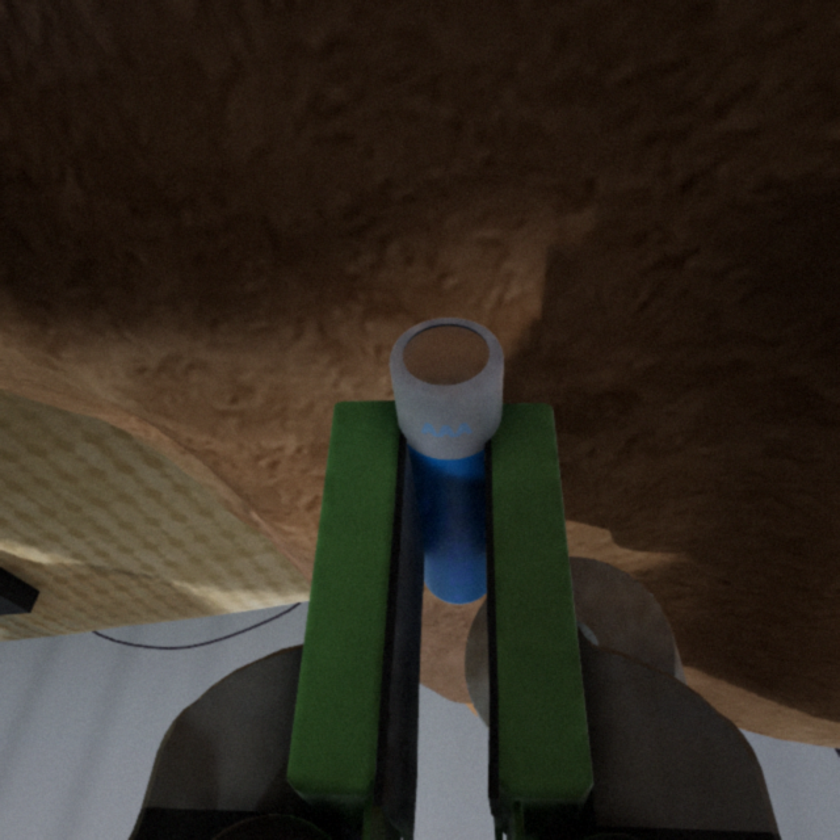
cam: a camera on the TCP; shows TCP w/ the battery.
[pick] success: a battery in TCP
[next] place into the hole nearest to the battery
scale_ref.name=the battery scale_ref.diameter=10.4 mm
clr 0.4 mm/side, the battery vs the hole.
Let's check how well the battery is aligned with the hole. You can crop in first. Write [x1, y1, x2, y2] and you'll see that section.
[260, 350, 710, 800]
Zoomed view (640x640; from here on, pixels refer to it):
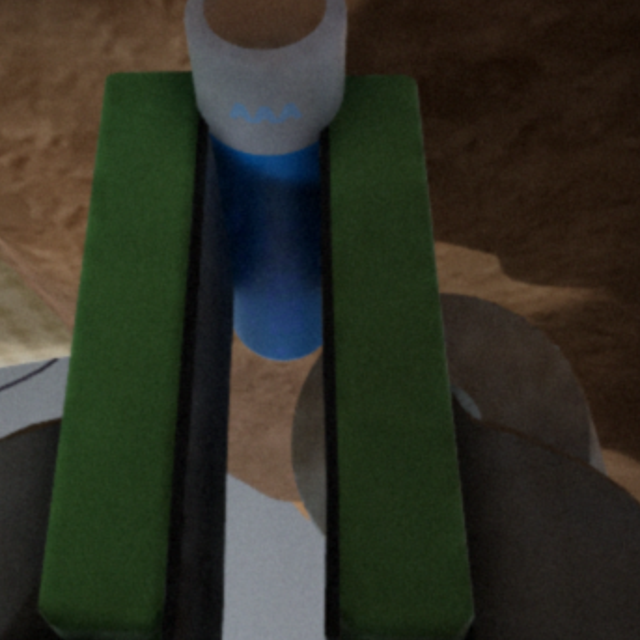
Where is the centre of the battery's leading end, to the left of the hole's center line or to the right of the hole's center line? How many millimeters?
9.3 mm left
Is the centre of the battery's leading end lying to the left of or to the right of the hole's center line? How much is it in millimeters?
9.3 mm left
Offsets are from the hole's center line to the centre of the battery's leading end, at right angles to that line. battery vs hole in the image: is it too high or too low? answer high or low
high
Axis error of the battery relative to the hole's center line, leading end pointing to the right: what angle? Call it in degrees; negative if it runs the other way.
-18
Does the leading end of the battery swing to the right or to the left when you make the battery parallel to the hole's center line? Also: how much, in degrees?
18° right
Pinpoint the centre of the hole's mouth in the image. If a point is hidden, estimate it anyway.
[432, 428]
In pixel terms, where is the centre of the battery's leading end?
[283, 318]
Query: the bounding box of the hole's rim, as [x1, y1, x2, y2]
[383, 380, 482, 480]
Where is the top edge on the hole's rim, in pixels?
[425, 380]
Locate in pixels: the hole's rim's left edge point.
[383, 435]
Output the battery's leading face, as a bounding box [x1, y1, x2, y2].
[233, 273, 334, 367]
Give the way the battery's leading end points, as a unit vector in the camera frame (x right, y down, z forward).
[0.07, 0.63, 0.77]
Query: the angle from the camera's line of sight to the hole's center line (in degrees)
22
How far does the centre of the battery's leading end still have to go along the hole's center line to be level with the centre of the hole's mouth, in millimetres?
22.7 mm
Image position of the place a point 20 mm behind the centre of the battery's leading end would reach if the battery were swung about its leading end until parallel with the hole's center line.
[204, 216]
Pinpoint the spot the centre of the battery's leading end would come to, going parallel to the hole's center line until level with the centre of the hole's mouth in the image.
[348, 402]
